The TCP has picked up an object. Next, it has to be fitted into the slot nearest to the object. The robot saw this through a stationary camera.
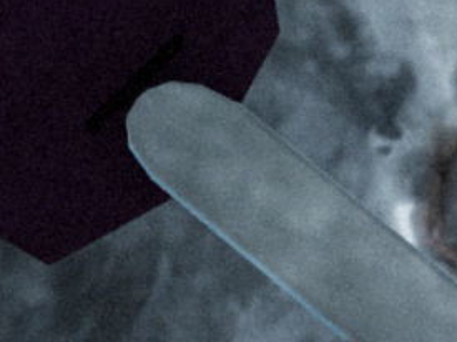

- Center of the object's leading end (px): (144, 96)
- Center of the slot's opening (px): (135, 83)
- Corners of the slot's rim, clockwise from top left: (80, 126), (180, 28), (186, 44), (91, 138)
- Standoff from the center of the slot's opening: 0 mm
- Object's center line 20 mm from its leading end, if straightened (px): (264, 194)
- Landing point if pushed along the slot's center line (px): (142, 94)
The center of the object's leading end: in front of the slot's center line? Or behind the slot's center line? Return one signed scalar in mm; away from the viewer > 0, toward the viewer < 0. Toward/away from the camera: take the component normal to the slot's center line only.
2
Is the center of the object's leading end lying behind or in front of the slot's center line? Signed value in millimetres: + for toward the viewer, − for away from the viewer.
-2
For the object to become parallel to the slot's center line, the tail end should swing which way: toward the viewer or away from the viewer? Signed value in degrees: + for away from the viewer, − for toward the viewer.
1
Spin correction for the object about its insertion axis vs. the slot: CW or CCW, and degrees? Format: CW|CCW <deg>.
CCW 9
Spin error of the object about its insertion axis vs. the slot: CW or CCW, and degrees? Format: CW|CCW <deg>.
CW 9
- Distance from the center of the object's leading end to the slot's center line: 2 mm
